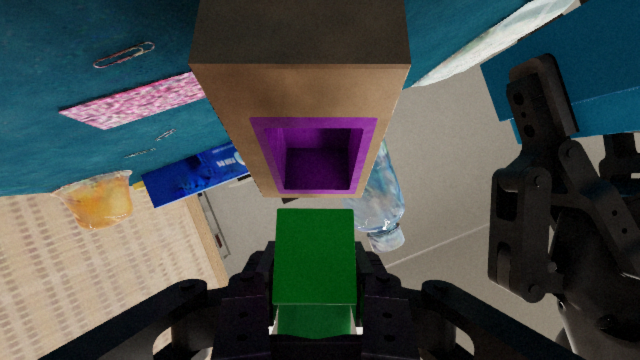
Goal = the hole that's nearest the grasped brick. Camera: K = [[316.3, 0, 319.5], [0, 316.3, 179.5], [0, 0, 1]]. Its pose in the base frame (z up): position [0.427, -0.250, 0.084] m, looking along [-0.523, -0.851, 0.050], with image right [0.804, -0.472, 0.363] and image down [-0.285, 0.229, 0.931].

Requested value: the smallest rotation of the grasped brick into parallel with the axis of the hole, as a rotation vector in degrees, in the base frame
[0, 0, 0]
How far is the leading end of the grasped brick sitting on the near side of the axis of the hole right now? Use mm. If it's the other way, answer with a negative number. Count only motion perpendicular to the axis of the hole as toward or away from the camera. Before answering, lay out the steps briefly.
Leading end at [314, 225], hole at [315, 165]
Gap along the axis ≈ 23.1 mm
Pushed straight in, it lands at [315, 181]
Its miss has a component of 15.8 px to the far side
Scale that way ≈ 0.77 px/mm
Offset = 15.8 / 0.77 = 20.5 mm
Final answer: -20.5
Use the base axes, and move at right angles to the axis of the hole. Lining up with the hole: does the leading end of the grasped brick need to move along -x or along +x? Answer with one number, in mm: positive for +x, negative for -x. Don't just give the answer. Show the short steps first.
Move right ≈ -0.1 mm, along [0.79, -0.48, 0.38]
Move to the far side ≈ -20.5 mm, along [-0.60, -0.70, 0.37]
x: -0.1 × 0.79 + -20.5 × -0.6 = 12.2 mm
Final answer: 12.2
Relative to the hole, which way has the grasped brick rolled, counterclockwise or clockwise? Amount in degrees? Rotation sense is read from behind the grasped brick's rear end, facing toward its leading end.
2 deg clockwise
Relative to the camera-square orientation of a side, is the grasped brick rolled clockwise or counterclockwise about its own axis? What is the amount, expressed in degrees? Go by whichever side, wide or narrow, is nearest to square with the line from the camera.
0 deg
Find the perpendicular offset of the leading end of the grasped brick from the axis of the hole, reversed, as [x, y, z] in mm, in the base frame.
[12.3, 14.5, -7.7]
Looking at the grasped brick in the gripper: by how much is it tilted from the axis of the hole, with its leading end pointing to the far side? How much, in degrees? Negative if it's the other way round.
0
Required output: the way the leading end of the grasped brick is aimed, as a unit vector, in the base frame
[0.08, -0.52, -0.85]
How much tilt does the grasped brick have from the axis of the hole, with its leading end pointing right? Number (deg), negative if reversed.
0
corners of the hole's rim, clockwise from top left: [263, 127], [364, 128], [349, 189], [284, 189]
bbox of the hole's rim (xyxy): [263, 127, 364, 189]
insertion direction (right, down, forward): [0.01, -0.93, 0.36]
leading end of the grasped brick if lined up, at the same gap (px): [314, 215]
